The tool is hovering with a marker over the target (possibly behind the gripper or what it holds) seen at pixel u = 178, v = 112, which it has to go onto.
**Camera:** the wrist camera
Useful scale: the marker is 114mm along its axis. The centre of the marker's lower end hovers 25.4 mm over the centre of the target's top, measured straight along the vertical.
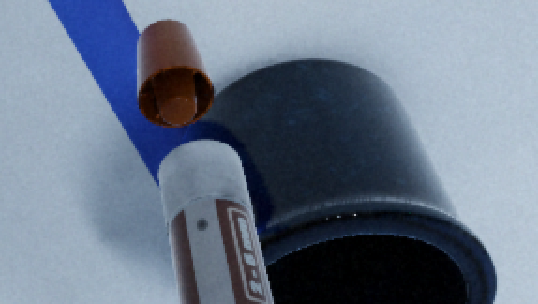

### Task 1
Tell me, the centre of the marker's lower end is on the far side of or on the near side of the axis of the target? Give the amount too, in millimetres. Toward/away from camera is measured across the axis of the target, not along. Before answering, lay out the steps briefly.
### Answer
Leading end at [199, 169], target at [178, 112]
Gap along the axis ≈ 25.4 mm
Pushed straight on, it lands at [185, 97]
Its miss has a component of 13.2 px to the near side
Scale that way ≈ 3.33 px/mm
Offset = 13.2 / 3.33 = 4.0 mm
Answer: Near side, 4.0 mm
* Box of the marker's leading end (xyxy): [158, 139, 241, 198]
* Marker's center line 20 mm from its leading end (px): [213, 239]
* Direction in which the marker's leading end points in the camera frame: [-0.06, -0.74, 0.67]
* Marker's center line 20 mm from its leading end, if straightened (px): [213, 236]
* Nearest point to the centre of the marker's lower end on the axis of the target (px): [192, 184]
